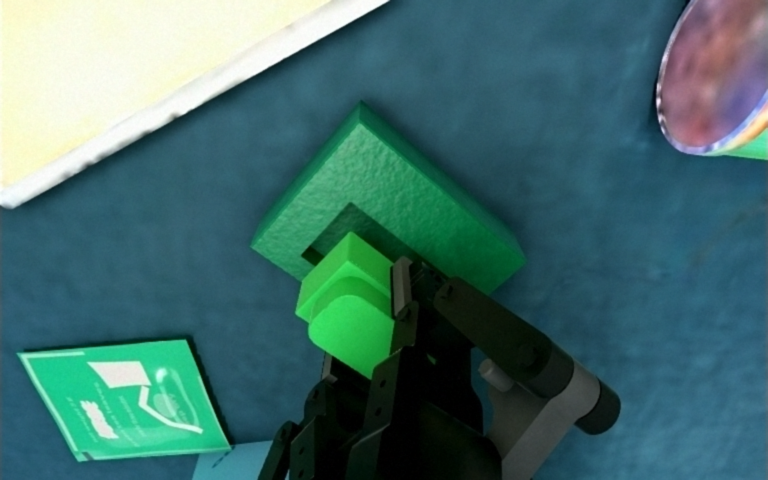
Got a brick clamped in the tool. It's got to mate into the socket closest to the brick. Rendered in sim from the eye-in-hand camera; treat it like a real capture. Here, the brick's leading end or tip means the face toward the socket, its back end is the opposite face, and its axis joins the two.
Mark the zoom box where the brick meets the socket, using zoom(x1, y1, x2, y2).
zoom(180, 170, 490, 480)
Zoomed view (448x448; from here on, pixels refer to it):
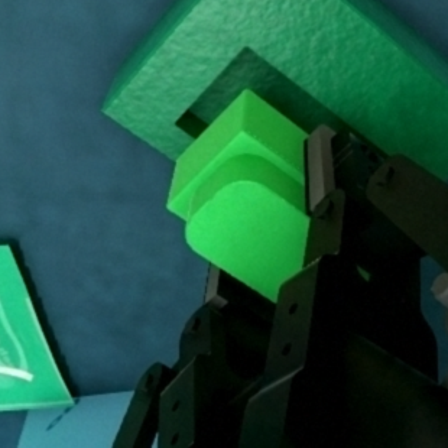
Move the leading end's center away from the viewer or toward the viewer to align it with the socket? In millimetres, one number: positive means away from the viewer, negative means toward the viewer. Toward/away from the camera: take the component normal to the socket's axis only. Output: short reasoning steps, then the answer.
Leading end at [294, 185], socket at [292, 147]
Gap along the axis ≈ 16.9 mm
Pushed straight in, it lands at [293, 154]
Its miss has a component of 7.6 px away from the viewer
Scale that way ≈ 2.68 px/mm
Offset = 7.6 / 2.68 = 2.8 mm
So: -2.8
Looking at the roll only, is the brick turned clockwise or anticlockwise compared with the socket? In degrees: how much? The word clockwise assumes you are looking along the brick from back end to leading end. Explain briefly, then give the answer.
Across its leading end, its midline runs from [210, 124] to [370, 240]
Matched to the socket, that would run from [209, 125] to [371, 240]
So it's rolled about 1° clockwise
So: 1° clockwise
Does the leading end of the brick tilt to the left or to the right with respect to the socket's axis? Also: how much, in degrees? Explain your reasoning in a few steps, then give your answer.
Leading end at [294, 185]
30 mm back along its center line: [295, 252]
If it were straight, that would be at [296, 251]
The difference has a component of 0.7 px to the left
At about 3.82 px/mm, that's 0.7 / 3.82 = 0.2 mm
Its back end leans asin(0.2 / 30) = 0° that way
So: 0°
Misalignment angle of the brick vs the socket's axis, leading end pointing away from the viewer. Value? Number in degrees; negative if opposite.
-1
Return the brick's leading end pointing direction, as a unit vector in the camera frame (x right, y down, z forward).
[-0.01, -0.49, 0.87]
